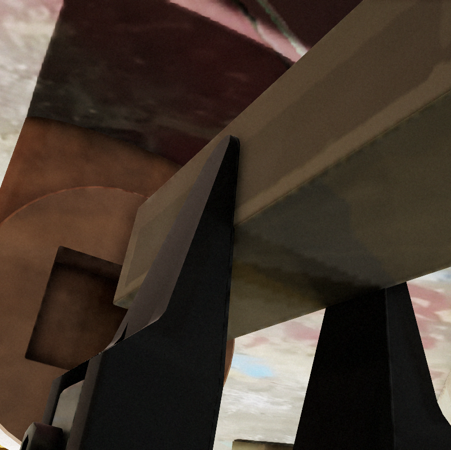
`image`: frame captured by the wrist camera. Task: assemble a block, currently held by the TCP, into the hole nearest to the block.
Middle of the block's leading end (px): (181, 274)
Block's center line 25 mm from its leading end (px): (247, 236)
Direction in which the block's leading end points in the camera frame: [-0.42, 0.29, 0.86]
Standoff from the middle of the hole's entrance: 20.8 mm
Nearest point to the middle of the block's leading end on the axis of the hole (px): (136, 300)
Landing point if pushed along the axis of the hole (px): (148, 296)
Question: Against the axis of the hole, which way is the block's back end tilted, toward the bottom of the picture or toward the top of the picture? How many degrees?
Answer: Up, 1°
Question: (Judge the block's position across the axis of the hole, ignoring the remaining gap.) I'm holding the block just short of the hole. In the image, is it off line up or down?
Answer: up
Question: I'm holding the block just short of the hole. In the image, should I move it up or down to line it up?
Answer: down
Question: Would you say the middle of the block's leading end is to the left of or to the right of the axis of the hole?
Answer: Right
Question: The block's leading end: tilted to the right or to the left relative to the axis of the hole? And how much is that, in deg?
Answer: Left, 3°
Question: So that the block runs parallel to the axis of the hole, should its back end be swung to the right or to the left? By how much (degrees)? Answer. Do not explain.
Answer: Left, 3°
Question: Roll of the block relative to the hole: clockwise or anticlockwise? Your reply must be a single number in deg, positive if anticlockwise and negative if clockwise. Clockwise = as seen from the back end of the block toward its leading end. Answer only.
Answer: 0
